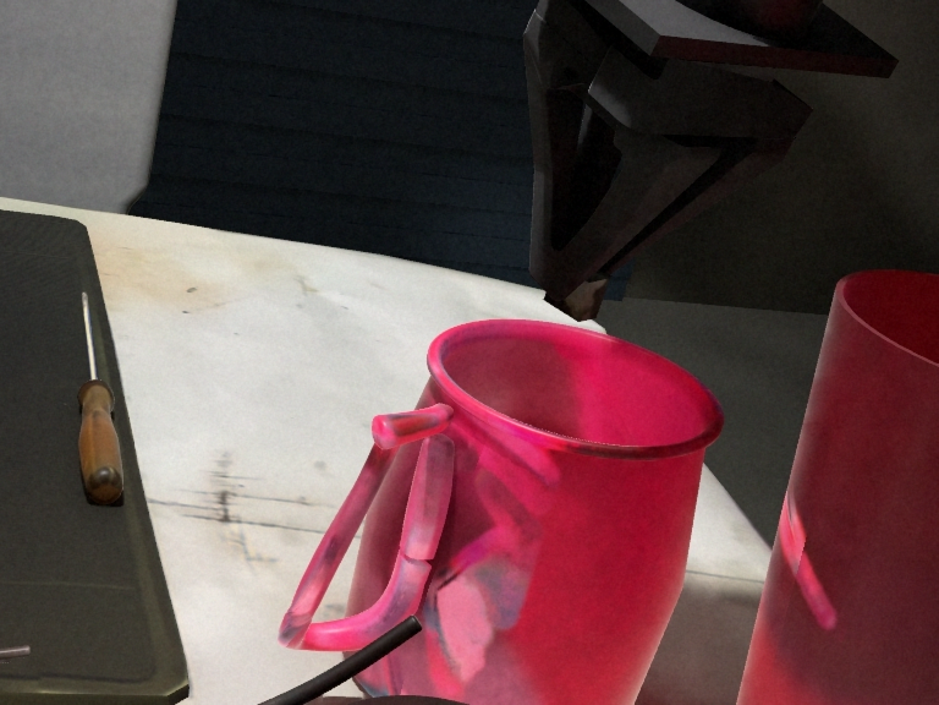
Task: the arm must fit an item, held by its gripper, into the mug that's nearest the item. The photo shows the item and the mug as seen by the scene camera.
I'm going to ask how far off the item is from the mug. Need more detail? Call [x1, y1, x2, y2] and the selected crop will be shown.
[240, 100, 760, 620]
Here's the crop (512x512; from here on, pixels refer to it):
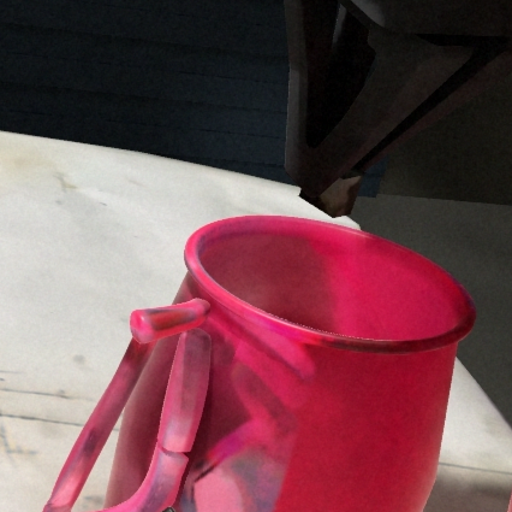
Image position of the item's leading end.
[325, 204]
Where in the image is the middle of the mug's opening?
[331, 276]
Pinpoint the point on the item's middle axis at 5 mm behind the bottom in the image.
[330, 189]
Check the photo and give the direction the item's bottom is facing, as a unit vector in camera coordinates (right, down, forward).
[-0.26, 0.88, 0.40]
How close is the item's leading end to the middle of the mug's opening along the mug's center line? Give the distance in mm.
22.4 mm
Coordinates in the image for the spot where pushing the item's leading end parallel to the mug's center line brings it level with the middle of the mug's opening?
[308, 270]
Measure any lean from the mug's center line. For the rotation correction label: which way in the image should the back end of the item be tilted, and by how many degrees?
Left, 3°
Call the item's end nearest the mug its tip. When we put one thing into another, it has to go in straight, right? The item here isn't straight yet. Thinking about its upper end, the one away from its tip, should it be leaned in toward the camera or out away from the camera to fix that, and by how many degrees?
Out away from the camera, 3 degrees.
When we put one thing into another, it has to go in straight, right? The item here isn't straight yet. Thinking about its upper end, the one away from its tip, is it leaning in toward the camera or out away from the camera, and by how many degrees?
In toward the camera, 3 degrees.
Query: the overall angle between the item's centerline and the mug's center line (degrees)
4 degrees
